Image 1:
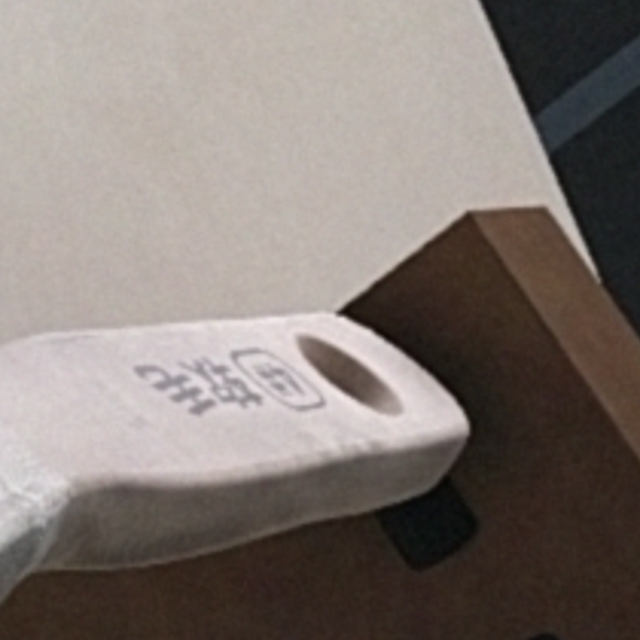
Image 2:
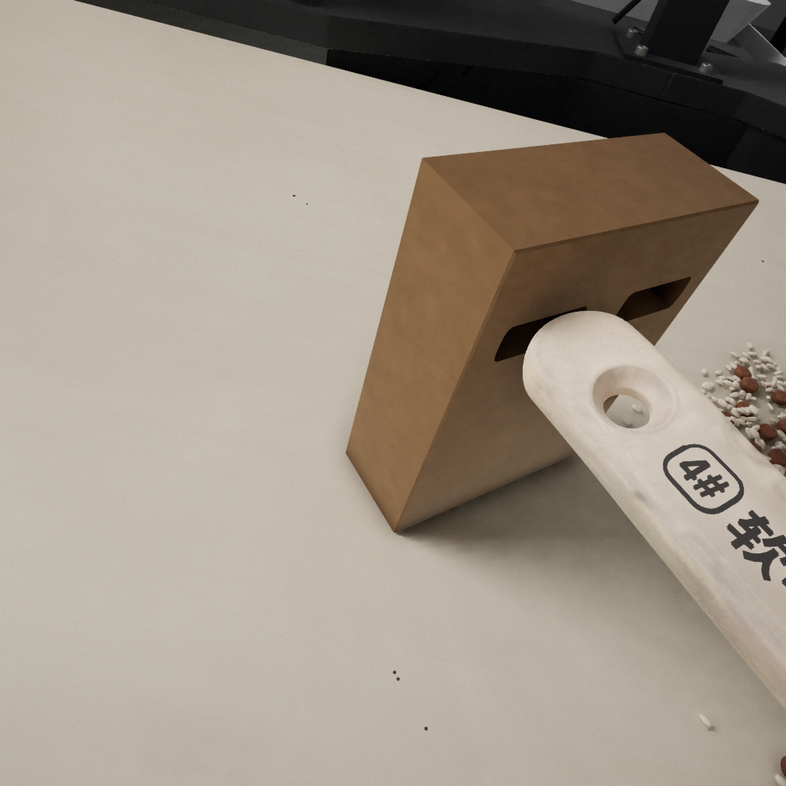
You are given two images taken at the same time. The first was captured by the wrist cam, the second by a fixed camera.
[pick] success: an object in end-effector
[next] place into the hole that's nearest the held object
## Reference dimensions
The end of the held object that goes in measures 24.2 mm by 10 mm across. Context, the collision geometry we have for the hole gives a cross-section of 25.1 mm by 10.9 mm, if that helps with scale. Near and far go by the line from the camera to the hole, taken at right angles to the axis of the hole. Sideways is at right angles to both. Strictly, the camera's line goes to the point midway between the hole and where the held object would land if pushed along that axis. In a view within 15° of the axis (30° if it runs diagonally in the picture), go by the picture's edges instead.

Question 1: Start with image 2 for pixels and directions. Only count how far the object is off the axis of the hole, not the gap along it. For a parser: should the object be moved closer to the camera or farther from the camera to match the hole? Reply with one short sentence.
It should be moved farther from the camera.

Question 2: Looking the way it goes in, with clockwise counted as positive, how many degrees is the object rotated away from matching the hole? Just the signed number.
-17

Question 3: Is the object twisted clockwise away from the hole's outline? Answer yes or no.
No

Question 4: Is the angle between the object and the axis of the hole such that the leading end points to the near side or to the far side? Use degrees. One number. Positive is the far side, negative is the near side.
+1
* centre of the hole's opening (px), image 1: (393, 469)
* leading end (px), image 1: (399, 397)
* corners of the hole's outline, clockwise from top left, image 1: (304, 410), (370, 360), (484, 530), (416, 579)
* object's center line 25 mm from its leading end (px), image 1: (319, 412)
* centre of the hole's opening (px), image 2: (541, 333)
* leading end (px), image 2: (550, 329)
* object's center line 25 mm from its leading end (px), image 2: (632, 418)
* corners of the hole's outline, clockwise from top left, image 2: (507, 328), (590, 304), (570, 338), (490, 363)
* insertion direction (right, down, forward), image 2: [-0.50, -0.71, 0.49]
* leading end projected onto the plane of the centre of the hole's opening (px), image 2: (534, 313)
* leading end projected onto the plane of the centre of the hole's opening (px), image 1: (414, 393)
